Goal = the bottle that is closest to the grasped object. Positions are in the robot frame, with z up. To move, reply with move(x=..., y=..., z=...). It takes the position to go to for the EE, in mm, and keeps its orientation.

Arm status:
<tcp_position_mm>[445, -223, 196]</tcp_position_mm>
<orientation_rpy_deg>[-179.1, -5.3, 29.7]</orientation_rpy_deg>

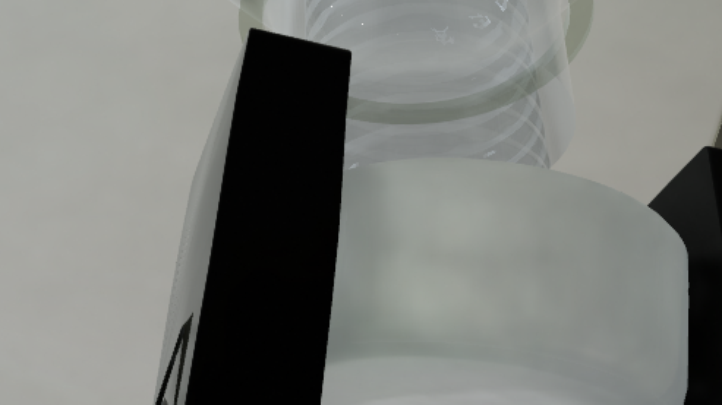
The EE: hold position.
move(x=445, y=-223, z=196)
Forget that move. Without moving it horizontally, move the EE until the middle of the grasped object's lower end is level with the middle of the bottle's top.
move(x=445, y=-223, z=188)
